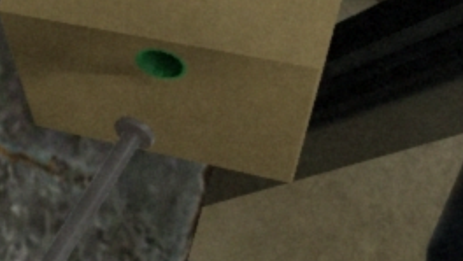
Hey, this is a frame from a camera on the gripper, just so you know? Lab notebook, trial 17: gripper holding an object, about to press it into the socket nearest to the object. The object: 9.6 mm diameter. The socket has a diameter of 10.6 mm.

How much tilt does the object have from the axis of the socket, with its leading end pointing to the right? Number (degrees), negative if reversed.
+12

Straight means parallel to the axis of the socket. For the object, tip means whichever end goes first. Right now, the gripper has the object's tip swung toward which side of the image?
Right

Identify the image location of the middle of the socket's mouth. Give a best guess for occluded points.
(160, 64)

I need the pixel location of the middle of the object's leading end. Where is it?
(138, 126)

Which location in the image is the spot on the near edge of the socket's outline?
(165, 52)

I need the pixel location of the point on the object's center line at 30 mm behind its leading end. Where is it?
(71, 231)

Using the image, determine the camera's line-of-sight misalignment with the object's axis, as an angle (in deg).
62 degrees

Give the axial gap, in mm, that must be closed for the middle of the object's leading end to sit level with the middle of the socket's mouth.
16.7 mm

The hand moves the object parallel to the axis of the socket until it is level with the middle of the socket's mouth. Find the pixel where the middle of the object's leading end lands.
(159, 66)
